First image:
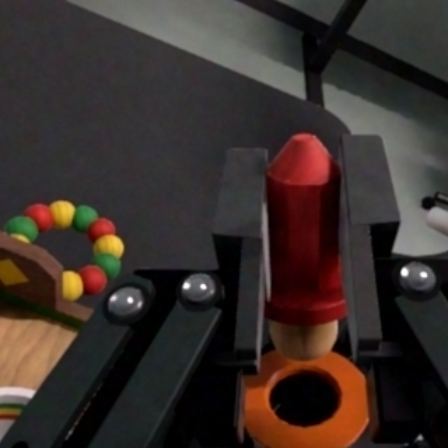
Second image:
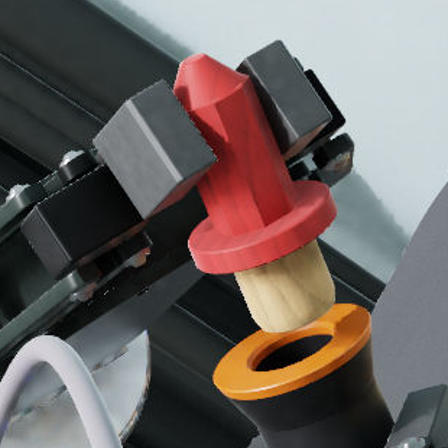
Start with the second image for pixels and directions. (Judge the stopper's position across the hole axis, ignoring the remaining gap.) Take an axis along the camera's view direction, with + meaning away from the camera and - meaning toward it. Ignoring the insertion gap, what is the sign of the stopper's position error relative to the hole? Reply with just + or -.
-

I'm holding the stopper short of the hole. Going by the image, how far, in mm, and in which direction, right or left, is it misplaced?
3.2 mm, right

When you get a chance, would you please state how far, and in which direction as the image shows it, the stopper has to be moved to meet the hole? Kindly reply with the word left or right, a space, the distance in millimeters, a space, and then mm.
left 3.2 mm

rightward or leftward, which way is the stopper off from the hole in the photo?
rightward
